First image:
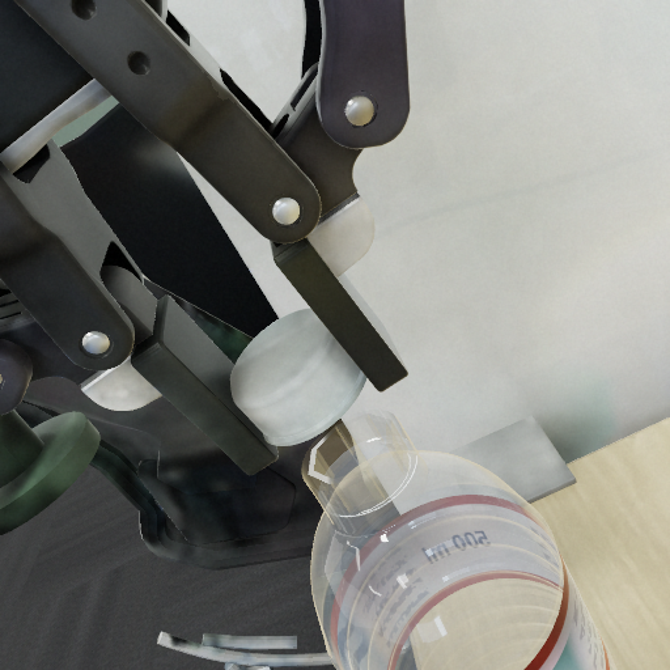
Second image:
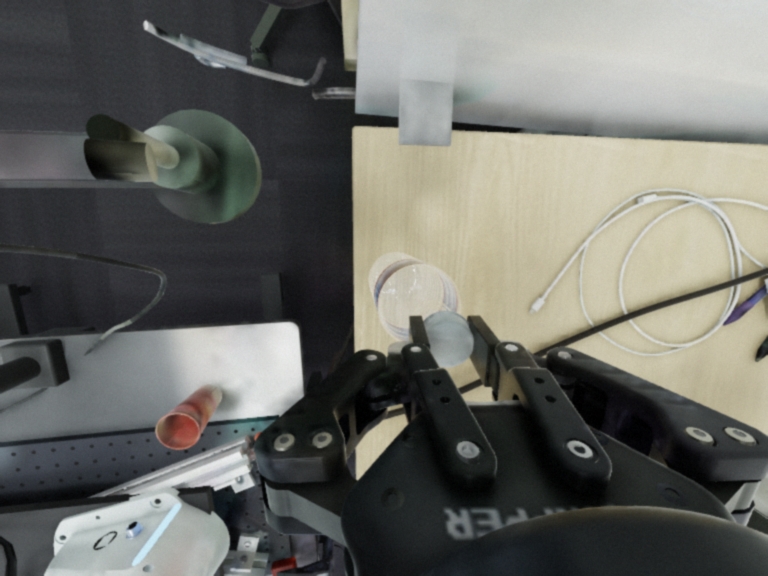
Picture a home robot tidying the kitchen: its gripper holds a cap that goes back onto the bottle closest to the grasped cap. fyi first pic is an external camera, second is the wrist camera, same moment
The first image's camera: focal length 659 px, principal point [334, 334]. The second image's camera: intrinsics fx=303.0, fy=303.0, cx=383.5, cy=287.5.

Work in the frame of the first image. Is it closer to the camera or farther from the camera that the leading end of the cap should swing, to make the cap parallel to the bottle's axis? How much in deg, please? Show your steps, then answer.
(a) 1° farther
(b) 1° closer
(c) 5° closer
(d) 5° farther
Leading end at [312, 390]
10 mm back along its center line: [284, 359]
If it were straight, that would be at [289, 354]
The difference has a component of 1.8 px closer to the camera
At about 1.98 px/mm, that's 1.8 / 1.98 = 0.9 mm
Its tail end leans asin(0.9 / 10) = 5° that way, so its leading end points farther from the camera
=> c

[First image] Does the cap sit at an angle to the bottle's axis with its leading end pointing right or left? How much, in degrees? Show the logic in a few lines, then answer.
Leading end at [312, 390]
10 mm back along its center line: [284, 359]
If it were straight, that would be at [289, 354]
The difference has a component of 6.9 px left
At about 4.85 px/mm, that's 6.9 / 4.85 = 1.4 mm
Its tail end leans asin(1.4 / 10) = 8° that way, so its leading end points right
=> Right, 8°

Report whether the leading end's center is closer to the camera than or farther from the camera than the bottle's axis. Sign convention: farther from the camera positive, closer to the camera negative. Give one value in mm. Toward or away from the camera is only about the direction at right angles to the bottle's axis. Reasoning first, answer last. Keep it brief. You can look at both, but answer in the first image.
The first image: leading end at [312, 390], bottle at [350, 447]
The second image: leading end at [444, 334], bottle at [436, 325]
Let g be the gap along the axis, d the offset away from the first image's camera, and s the offset to the right in the first image
s ≈ -0.4 mm
In the first image it looks 14.4 mm out along the axis: 0.83 g + 0.55 d = 14.4
In the second image it looks 6.8 mm out along the axis: 0.4 g - 0.8 d + 0.45 s = 6.8
Solving: g = 17.4 mm, d = 0.0 mm
=> 0.0
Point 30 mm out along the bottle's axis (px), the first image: [284, 343]
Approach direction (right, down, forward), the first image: [0.46, 0.78, 0.42]
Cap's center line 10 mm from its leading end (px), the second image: [447, 343]
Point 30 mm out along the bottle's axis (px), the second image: [452, 343]
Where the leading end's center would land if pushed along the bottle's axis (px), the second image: [435, 325]
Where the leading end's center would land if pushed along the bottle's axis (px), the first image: [348, 448]
